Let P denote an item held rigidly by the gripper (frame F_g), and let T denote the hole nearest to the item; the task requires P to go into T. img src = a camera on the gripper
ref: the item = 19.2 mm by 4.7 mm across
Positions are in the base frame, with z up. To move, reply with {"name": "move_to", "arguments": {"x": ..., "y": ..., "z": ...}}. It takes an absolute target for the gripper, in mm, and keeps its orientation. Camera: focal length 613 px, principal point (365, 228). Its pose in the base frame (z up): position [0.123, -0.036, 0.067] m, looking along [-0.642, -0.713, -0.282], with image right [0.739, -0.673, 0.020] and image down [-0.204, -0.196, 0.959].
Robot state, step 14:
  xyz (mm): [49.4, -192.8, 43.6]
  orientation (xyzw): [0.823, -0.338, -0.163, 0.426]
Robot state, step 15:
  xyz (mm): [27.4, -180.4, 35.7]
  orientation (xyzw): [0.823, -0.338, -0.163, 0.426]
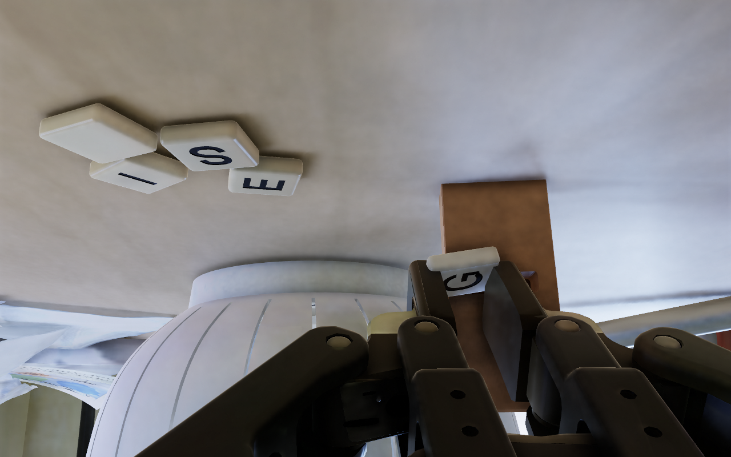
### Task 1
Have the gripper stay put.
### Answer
{"name": "move_to", "arguments": {"x": 27.4, "y": -180.4, "z": 35.7}}
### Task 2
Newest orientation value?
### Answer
[0.823, -0.338, -0.163, 0.426]
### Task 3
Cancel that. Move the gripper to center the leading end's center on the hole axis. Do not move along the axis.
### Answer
{"name": "move_to", "arguments": {"x": 38.4, "y": -189.1, "z": 33.6}}
